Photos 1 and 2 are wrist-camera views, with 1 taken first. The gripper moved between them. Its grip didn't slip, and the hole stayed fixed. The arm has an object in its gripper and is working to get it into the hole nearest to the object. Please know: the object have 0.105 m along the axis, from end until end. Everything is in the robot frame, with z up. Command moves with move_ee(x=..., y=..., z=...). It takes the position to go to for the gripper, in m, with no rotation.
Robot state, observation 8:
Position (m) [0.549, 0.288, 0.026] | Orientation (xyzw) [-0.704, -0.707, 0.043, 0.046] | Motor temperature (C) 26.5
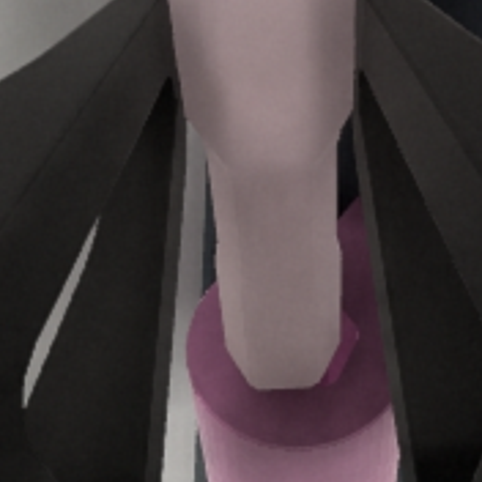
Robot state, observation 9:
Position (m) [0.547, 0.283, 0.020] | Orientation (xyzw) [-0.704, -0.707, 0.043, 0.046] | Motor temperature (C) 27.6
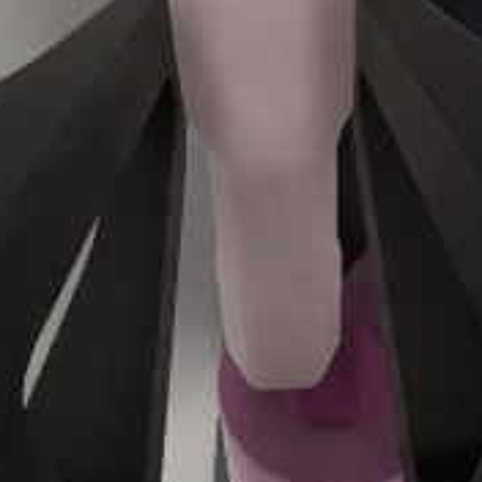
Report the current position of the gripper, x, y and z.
[0.547, 0.283, 0.020]
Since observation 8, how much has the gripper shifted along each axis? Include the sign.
[-0.002, -0.005, -0.006]
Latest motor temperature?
27.6 C
